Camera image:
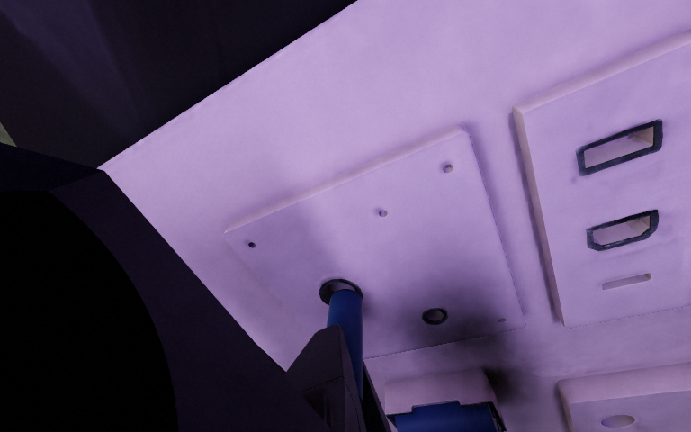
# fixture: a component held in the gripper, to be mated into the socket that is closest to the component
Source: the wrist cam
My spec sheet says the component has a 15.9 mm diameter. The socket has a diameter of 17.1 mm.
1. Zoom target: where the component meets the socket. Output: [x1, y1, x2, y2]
[300, 260, 400, 360]
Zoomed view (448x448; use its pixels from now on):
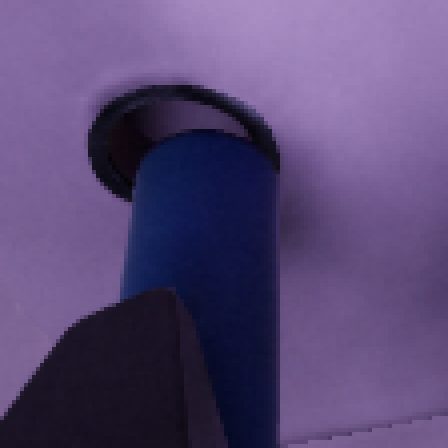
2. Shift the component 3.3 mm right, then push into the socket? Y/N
No. That move goes the wrong way. Tilt the component's rear end 7.4 degrees to the far side, pivoting on its leading end. Shift the component 3.3 mm left. Then push it straight in.
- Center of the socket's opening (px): (181, 154)
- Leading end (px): (207, 183)
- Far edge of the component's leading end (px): (200, 237)
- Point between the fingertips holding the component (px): (159, 375)
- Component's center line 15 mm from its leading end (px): (200, 289)
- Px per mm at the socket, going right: 8.9
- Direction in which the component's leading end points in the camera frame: [0.05, -0.44, 0.90]
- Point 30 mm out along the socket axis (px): (146, 404)
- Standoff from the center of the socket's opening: 3.5 mm
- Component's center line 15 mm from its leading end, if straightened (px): (193, 301)
